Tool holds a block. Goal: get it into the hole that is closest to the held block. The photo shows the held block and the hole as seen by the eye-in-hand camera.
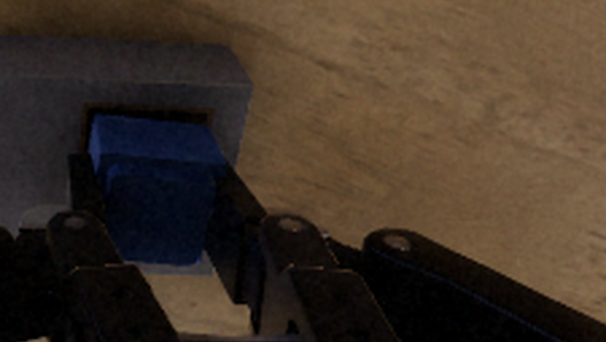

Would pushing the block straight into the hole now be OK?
No. Roll the block 4.0° counterclockwise, as seen from its rear end. Then push it straight in.
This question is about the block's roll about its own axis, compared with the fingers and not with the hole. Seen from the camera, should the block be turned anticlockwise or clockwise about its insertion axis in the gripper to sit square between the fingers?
Anticlockwise
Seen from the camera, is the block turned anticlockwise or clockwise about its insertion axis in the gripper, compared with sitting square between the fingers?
Clockwise
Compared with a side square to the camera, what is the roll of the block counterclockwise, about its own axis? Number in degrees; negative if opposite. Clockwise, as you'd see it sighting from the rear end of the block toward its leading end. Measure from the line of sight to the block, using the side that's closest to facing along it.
-22.5
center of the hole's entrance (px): [141, 160]
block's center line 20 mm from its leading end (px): [153, 212]
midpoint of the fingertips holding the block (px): [142, 187]
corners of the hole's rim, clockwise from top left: [88, 107], [208, 112], [190, 209], [79, 203]
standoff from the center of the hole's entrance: 3 mm
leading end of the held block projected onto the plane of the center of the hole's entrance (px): [139, 161]
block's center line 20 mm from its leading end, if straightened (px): [152, 214]
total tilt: 1.4°
